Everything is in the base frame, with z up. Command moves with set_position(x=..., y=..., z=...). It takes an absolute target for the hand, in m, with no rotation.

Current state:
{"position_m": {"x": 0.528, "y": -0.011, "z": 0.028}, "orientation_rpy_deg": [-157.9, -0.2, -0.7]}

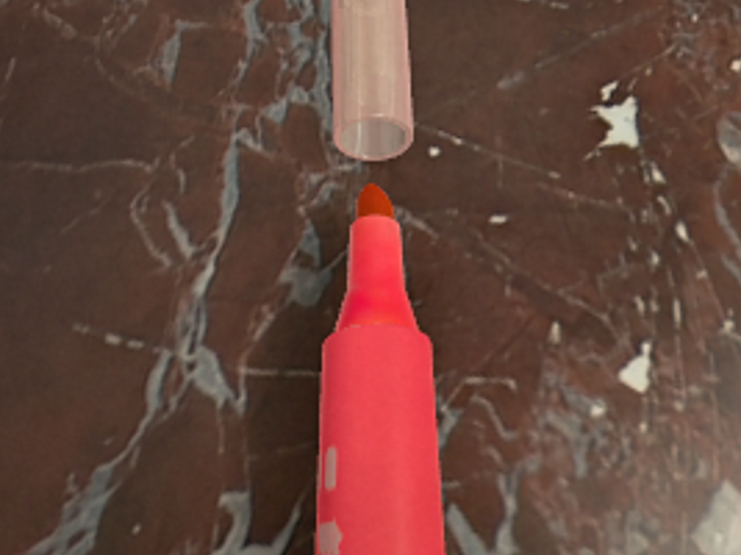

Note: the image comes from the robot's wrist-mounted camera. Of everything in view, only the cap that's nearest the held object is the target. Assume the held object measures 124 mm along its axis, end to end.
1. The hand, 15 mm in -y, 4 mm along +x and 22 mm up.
set_position(x=0.532, y=-0.026, z=0.050)
